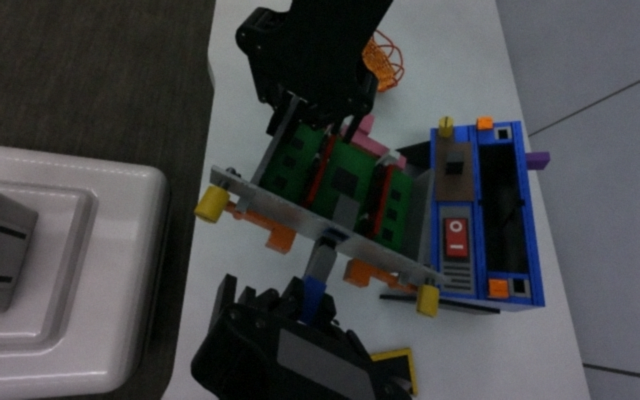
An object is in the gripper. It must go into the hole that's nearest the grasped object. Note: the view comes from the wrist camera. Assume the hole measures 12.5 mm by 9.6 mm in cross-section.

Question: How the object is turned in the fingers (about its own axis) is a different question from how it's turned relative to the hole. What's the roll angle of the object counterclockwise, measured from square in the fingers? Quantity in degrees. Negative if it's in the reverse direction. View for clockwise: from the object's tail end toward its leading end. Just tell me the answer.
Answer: -2
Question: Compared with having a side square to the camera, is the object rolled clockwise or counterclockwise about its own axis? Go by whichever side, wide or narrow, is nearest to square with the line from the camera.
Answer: Clockwise
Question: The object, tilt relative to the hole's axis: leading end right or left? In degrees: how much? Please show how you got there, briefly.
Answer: Leading end at (328,248)
30 mm back along its center line: (310,290)
If it were straight, that would be at (315,292)
The difference has a component of 5.4 px left
At about 1.61 px/mm, that's 5.4 / 1.61 = 3.4 mm
Its tail end leans asin(3.4 / 30) = 7° that way, so its leading end points right
So: Right, 7 deg
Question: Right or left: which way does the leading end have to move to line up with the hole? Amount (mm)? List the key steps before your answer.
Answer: Leading end at (328,248), hole at (336,234)
Gap along the axis ≈ 12.2 mm
Pushed straight in, it lands at (334,232)
Its miss has a component of 2.9 px left
Scale that way ≈ 1.45 px/mm
Offset = 2.9 / 1.45 = 2.0 mm
So: Right, 2.0 mm
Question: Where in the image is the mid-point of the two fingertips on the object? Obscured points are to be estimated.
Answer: (306,297)
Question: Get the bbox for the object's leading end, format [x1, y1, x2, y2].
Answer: [319, 243, 338, 253]
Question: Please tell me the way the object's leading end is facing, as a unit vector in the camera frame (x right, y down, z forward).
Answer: [0.41, -0.80, 0.43]
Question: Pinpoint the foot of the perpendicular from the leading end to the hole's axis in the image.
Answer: (331,250)
